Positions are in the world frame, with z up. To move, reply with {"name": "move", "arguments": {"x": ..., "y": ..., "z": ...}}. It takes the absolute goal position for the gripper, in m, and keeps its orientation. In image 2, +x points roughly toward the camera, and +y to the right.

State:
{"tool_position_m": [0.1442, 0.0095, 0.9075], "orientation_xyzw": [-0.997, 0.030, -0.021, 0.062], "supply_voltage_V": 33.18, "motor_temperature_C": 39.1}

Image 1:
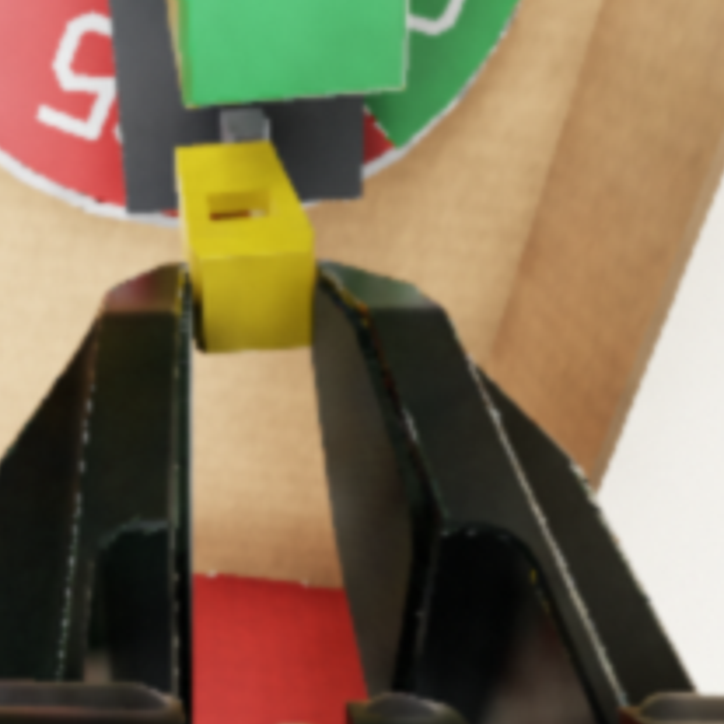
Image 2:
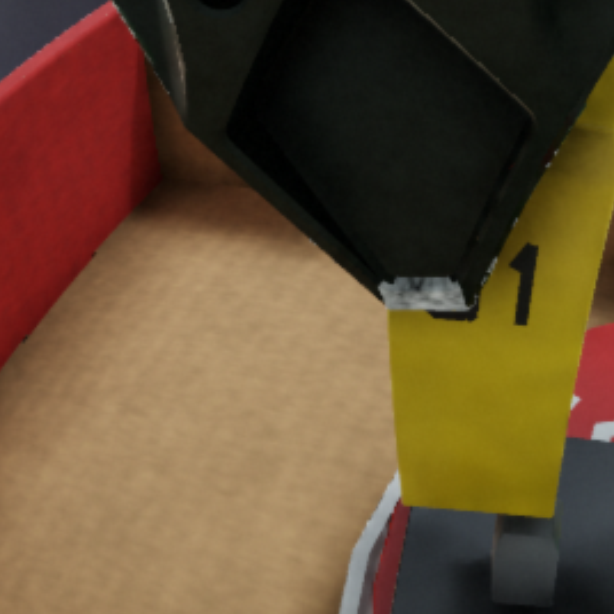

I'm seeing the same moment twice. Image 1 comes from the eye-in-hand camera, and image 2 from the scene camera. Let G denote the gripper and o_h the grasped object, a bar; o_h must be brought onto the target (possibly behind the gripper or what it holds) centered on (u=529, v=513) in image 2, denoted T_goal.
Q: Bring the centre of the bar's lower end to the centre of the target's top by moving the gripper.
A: {"name": "move", "arguments": {"x": 0.1486, "y": 0.0141, "z": 0.9041}}
